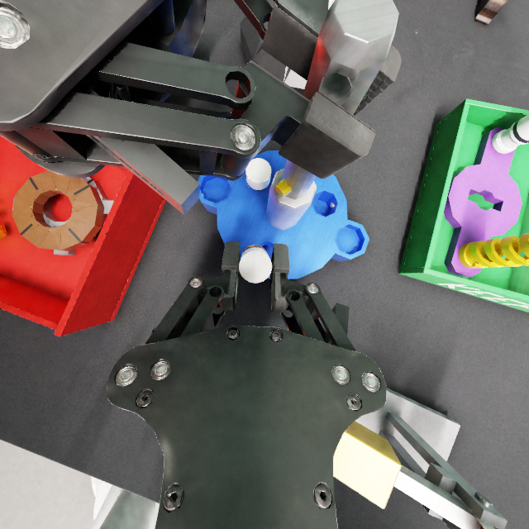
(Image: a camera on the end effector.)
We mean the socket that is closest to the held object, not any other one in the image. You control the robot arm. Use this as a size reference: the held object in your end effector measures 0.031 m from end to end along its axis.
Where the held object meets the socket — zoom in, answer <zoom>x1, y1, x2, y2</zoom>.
<zoom>190, 190, 290, 290</zoom>
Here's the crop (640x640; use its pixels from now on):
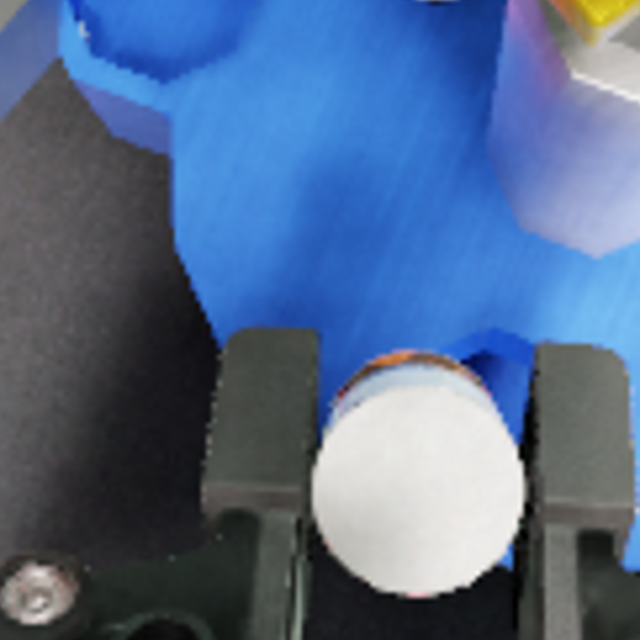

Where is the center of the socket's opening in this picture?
(493, 412)

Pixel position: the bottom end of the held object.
(413, 434)

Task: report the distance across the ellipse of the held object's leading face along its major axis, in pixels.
172 px

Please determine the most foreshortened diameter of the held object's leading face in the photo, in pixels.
168 px

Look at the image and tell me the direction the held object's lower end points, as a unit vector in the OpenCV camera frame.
[-0.06, -0.18, 0.98]

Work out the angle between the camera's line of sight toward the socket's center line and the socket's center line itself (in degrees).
6°

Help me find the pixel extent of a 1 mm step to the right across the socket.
8.6

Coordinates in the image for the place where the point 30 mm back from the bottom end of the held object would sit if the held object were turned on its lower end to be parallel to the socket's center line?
(411, 403)

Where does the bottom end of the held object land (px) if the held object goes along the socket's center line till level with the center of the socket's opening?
(414, 445)

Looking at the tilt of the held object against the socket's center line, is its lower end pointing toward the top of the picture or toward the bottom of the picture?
Up

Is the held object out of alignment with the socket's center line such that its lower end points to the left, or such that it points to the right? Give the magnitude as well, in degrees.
Left, 1°

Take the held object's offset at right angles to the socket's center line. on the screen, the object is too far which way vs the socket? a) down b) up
a

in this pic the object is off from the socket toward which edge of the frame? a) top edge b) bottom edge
b
